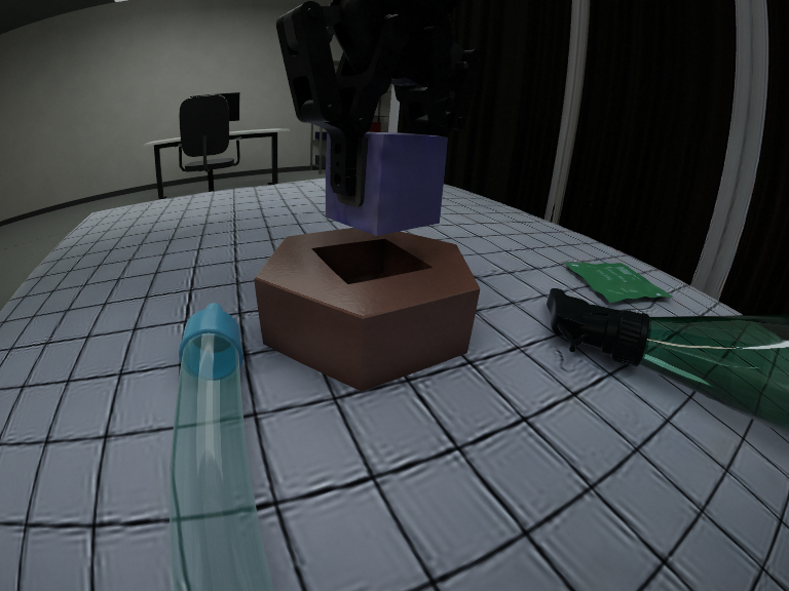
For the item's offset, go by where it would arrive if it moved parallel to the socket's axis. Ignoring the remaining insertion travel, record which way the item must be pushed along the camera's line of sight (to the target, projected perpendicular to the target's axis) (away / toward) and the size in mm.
Toward, 9.5 mm
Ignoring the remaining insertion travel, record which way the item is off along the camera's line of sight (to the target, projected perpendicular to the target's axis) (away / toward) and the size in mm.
Away, 9.5 mm
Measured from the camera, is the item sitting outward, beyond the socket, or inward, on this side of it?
Outward
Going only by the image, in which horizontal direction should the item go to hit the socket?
Leftward
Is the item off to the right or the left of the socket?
It's off to the right.
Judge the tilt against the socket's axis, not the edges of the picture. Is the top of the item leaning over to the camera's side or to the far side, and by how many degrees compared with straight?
To the far side, 2 degrees.
